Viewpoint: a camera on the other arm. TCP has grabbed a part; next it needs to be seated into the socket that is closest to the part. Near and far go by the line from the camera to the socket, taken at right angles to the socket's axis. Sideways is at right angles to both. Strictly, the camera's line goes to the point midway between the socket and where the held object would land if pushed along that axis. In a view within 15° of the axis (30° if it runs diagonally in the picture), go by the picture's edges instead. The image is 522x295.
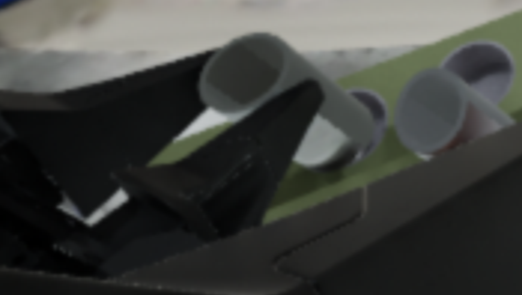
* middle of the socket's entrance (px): [346, 127]
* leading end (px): [336, 136]
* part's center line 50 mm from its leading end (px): [265, 85]
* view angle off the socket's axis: 39°
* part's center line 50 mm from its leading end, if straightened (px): [260, 89]
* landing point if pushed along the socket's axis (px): [349, 144]
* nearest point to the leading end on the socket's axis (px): [333, 118]
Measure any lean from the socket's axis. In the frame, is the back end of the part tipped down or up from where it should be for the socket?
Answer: up
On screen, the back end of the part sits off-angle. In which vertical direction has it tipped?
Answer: Up
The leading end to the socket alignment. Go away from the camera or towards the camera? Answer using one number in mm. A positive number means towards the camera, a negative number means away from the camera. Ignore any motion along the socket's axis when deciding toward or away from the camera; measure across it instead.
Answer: -7
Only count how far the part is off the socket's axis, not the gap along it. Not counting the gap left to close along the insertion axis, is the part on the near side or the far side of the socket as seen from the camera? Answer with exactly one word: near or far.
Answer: near
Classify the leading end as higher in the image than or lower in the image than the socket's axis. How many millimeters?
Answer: lower, 5 mm
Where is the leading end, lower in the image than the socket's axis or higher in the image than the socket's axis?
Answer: lower
